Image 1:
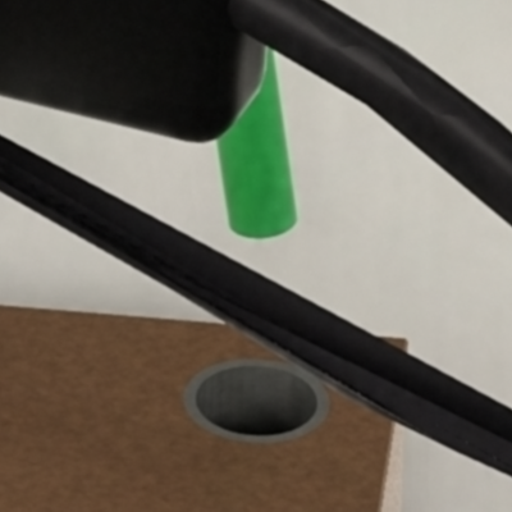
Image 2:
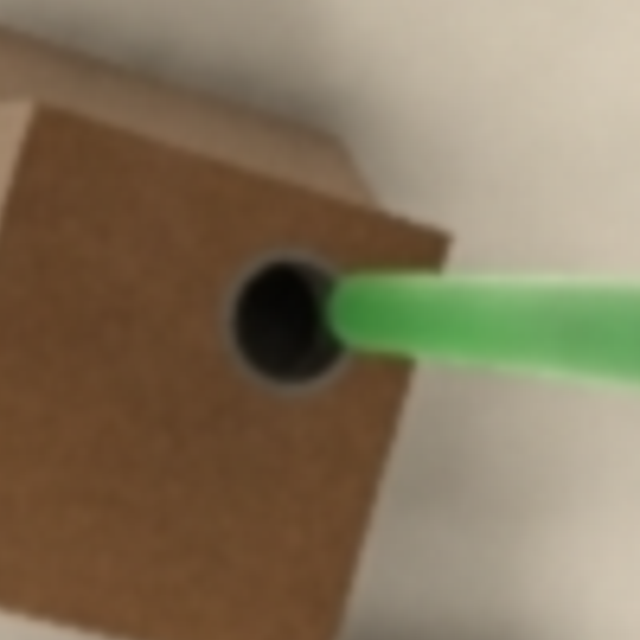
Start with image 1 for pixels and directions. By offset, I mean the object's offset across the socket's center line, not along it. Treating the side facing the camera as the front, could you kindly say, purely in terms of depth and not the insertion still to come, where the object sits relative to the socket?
Behind it
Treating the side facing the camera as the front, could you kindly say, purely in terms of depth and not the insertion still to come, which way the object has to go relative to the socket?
Toward the front
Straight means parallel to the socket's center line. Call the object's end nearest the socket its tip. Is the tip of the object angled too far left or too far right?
Too far right
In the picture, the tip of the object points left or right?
right
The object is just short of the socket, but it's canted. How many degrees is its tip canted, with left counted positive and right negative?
-7°
